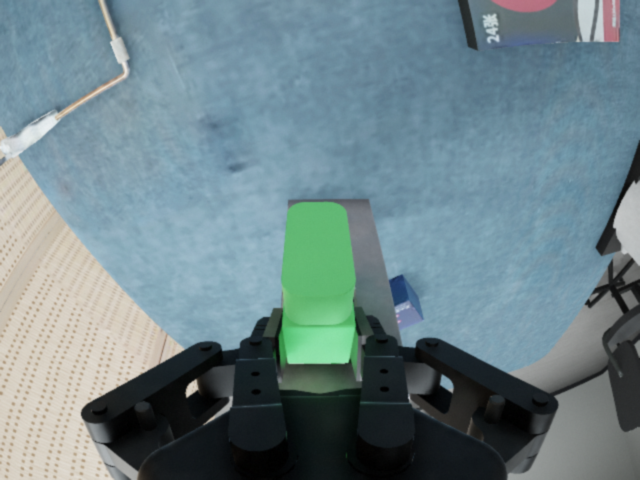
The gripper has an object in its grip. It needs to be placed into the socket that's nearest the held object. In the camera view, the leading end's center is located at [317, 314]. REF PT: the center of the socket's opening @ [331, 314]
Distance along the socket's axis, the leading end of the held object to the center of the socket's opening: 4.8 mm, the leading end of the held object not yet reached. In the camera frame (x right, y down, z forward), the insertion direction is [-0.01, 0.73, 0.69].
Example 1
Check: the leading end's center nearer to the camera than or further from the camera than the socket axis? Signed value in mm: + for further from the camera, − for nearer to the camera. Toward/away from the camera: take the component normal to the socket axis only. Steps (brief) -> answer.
Leading end at [317, 314], socket at [331, 314]
Gap along the axis ≈ 4.8 mm
Pushed straight in, it lands at [317, 318]
Its miss has a component of 5.0 px nearer to the camera
Scale that way ≈ 1.43 px/mm
Offset = 5.0 / 1.43 = 3.5 mm
=> -3.5

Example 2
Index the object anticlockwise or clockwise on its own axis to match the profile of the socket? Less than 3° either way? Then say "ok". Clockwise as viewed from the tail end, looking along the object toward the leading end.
ok
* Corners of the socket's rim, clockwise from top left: [303, 273], [353, 272], [364, 362], [303, 364]
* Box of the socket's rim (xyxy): [303, 272, 364, 364]
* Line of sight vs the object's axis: 34°
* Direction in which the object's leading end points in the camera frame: [-0.02, 0.74, 0.67]
